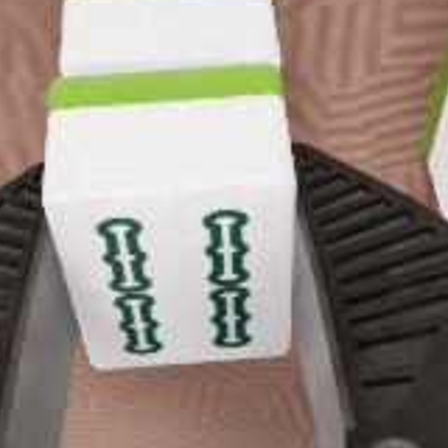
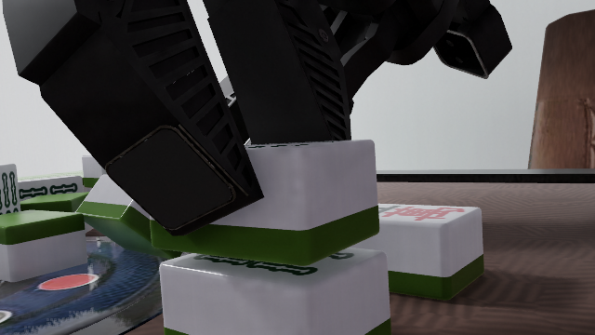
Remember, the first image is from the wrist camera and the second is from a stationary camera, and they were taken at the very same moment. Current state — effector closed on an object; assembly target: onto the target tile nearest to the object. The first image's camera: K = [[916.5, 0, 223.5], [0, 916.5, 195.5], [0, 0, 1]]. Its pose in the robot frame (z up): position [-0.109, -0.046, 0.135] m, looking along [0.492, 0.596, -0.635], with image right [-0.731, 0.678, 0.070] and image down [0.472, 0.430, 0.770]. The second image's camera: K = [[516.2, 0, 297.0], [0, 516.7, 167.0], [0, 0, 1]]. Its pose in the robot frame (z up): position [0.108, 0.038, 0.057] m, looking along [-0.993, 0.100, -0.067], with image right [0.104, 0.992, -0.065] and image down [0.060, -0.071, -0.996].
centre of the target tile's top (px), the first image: x=173, y=162
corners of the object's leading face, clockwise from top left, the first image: x=47, y=73, x=279, y=57, x=276, y=246, x=94, y=259
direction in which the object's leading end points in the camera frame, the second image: [0.06, 1.00, 0.07]
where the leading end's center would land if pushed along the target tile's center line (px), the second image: x=266, y=254
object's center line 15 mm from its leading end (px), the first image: x=179, y=239
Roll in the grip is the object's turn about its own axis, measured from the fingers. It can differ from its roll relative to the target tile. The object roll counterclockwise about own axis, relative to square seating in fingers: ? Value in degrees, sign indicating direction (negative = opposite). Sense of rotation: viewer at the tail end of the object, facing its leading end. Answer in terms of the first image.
0.0
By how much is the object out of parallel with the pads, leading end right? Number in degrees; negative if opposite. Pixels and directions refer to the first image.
0.1
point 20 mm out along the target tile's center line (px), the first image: x=177, y=252
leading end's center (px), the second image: x=266, y=241
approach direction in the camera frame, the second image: [0.06, 1.00, 0.07]
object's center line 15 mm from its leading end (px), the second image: x=262, y=184
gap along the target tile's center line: 3 mm
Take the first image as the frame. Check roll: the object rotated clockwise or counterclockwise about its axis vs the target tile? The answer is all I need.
counterclockwise
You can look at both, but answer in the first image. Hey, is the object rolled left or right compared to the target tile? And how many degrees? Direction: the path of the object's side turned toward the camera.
3.9° left
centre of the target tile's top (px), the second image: x=271, y=256
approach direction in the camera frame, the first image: [-0.07, -0.77, 0.63]
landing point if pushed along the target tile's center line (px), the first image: x=175, y=155
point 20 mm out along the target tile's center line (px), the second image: x=265, y=178
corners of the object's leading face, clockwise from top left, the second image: x=148, y=249, x=239, y=224, x=383, y=234, x=307, y=269
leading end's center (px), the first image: x=176, y=170
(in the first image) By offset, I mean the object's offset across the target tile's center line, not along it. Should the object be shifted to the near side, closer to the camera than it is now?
No
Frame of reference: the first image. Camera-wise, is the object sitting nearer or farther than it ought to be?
nearer
